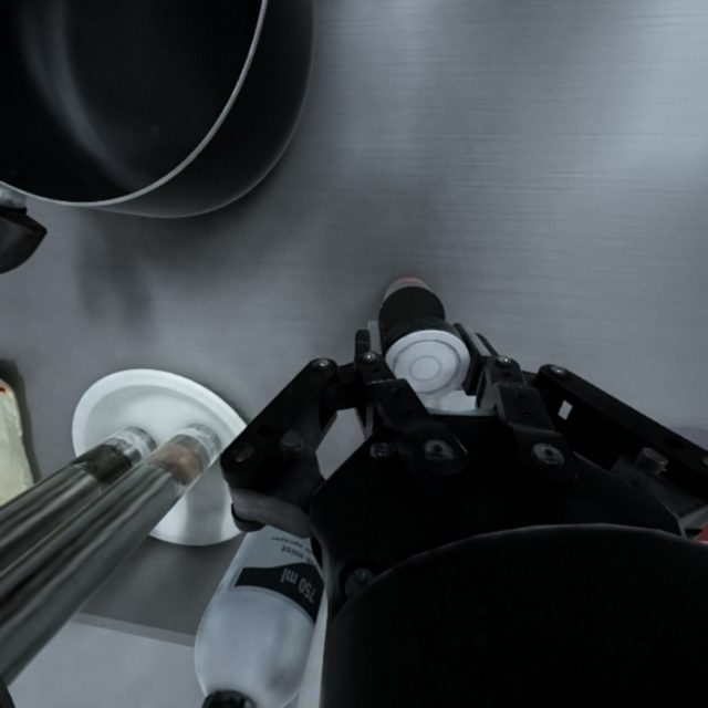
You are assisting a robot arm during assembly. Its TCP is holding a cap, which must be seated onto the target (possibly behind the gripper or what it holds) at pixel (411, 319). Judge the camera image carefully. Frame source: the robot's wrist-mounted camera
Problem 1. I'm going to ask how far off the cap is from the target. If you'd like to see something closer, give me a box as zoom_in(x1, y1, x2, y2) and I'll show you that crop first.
zoom_in(350, 260, 520, 430)
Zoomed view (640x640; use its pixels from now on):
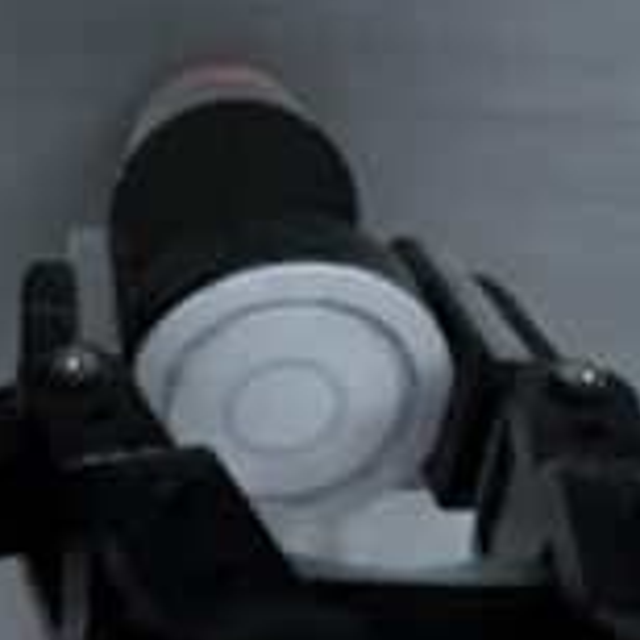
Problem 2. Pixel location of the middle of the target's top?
(232, 224)
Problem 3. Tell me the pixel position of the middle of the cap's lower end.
(267, 350)
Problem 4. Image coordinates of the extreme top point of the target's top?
(239, 97)
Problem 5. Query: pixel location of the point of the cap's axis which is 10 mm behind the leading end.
(280, 396)
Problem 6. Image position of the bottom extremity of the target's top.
(225, 343)
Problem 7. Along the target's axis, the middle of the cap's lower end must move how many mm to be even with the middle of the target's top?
Unclear when looking along the axis: roughly 35 to 55 mm. A side view would settle it.
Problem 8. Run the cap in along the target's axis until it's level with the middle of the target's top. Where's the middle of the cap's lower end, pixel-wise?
(250, 275)
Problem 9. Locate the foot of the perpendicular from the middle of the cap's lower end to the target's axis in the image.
(245, 286)
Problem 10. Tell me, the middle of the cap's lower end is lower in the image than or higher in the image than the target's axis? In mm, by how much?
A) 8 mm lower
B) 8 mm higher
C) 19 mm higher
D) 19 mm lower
A
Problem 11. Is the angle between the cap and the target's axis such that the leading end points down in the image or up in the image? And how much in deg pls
17° up
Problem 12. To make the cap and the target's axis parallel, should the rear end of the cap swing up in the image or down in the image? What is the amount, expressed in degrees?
17° up
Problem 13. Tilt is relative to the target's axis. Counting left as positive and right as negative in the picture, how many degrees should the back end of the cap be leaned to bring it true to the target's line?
7°
